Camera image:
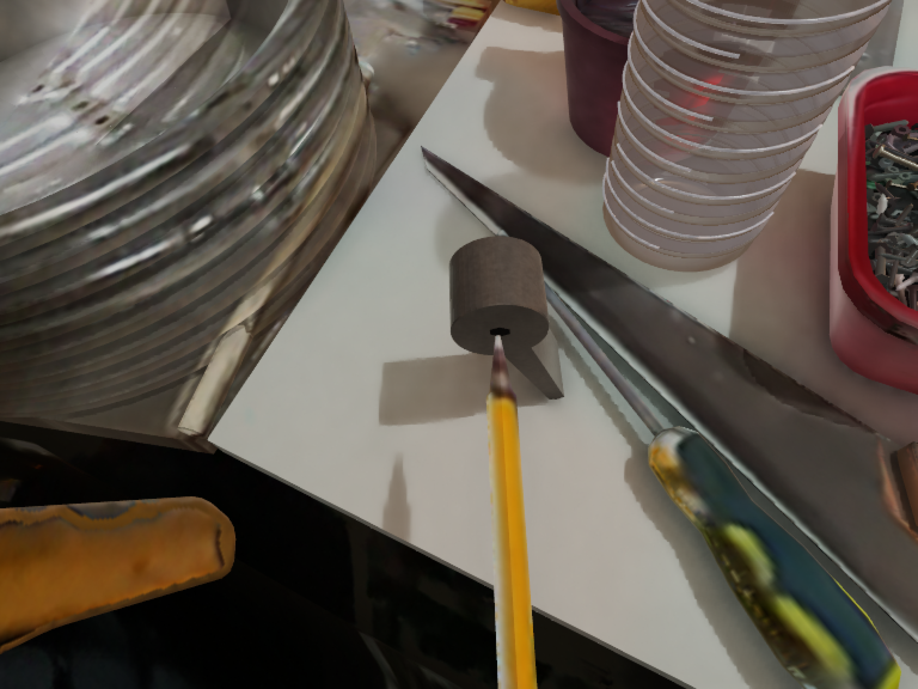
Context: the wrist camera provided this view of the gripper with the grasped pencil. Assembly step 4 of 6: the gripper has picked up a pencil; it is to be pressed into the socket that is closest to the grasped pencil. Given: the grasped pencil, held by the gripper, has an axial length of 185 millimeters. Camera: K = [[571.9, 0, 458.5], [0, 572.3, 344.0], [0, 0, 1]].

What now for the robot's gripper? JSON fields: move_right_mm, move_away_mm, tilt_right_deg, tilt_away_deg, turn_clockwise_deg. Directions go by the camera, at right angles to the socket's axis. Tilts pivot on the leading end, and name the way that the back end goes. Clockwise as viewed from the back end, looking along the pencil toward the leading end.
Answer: {"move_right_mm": 0.9, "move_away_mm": 20.6, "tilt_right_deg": 1, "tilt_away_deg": 0, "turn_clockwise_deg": 0}
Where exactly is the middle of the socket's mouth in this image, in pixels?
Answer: (499, 332)
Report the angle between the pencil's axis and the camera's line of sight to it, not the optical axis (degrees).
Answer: 60
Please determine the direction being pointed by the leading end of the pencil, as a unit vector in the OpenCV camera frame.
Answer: [-0.02, -0.87, 0.50]
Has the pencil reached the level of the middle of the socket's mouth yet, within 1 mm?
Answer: No
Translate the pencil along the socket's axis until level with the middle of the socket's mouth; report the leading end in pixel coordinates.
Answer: (495, 303)
